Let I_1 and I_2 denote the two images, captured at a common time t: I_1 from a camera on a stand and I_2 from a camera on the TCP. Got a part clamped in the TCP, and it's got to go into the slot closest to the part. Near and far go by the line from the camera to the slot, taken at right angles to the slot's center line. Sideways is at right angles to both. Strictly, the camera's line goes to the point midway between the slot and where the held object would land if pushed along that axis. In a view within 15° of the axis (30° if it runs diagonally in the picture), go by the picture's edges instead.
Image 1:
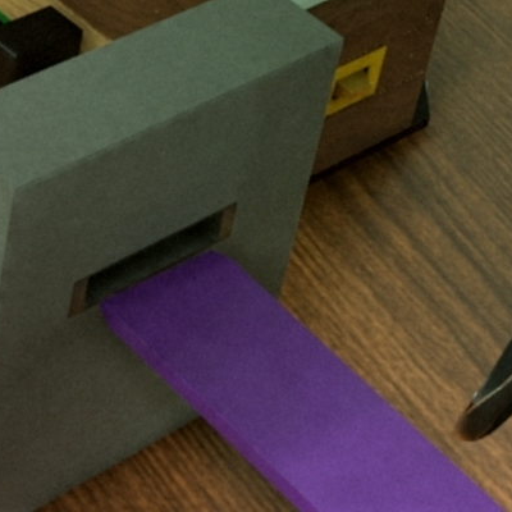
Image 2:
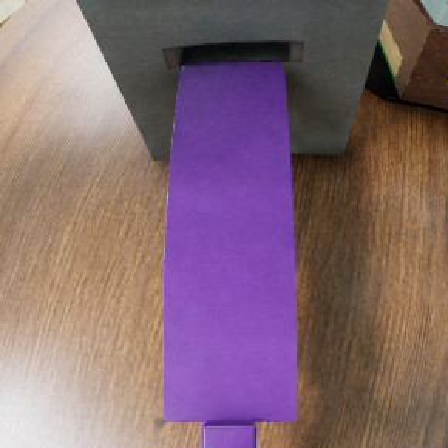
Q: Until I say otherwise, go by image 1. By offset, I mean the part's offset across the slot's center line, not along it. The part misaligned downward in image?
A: Yes
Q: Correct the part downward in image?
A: No
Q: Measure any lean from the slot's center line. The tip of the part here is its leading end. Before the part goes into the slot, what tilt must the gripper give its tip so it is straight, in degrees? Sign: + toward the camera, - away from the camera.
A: -4°
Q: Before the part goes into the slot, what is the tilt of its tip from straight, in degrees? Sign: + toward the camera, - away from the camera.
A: +4°
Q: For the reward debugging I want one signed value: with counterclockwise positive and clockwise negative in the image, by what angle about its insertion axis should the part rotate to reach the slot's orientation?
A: 3°
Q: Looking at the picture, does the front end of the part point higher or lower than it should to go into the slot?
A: higher
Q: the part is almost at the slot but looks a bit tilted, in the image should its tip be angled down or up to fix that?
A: its tip should be angled down.
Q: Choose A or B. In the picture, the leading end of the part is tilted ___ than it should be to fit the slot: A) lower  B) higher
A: B
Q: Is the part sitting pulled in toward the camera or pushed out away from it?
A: Pushed out away from the camera, 2 mm.
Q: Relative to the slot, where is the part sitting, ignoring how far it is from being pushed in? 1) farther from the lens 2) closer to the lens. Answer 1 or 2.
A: 1
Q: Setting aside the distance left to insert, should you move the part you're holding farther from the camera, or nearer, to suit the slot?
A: Nearer
